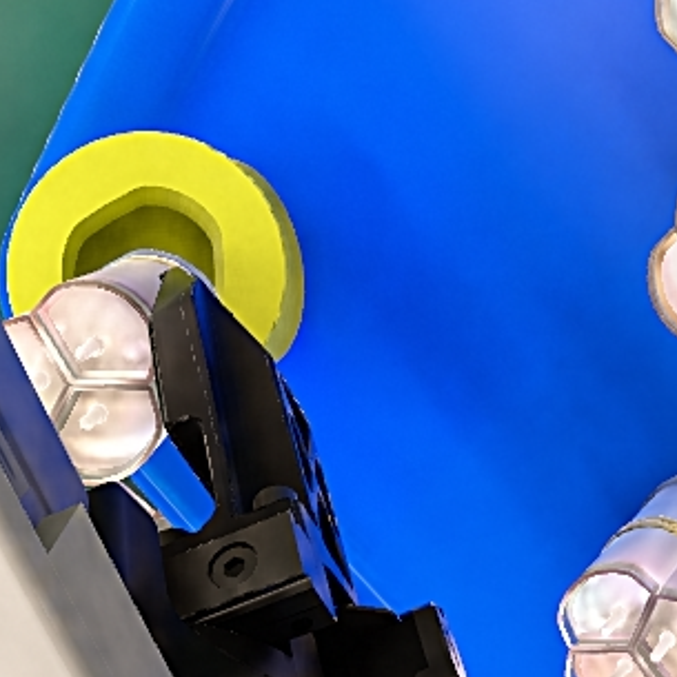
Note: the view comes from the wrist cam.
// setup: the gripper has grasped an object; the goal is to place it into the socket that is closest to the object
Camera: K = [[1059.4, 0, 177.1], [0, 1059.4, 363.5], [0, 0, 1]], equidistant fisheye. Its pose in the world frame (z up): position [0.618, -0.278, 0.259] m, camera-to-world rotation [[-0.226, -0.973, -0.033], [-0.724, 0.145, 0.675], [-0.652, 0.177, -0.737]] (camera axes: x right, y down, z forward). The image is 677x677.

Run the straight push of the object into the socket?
Not yet. Swing the object's back end 10° right and 7° up in the image, pivoting on its leading end. Shift the object 1 mm right and 15 mm up in the image. Then slide it straight in.
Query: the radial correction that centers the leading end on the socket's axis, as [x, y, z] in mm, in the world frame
[14.7, -3.0, -2.8]
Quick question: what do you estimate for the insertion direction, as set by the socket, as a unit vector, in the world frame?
[0.00, 0.69, -0.73]
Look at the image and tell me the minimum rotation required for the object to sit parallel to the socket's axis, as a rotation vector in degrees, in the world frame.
[12, 3, 3]
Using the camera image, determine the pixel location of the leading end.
(143, 335)
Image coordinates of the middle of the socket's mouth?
(146, 269)
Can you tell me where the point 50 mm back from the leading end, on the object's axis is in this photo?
(90, 371)
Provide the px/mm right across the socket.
4.3
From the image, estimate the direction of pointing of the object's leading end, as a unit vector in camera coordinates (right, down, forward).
[0.16, -0.15, 0.98]
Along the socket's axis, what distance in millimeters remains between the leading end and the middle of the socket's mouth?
Can't tell exactly when looking along the axis: roughly 3 to 29 mm. A look from the side would help.
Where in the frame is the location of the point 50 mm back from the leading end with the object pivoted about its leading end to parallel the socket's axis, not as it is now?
(140, 336)
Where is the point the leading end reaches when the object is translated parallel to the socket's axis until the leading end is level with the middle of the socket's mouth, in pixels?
(143, 335)
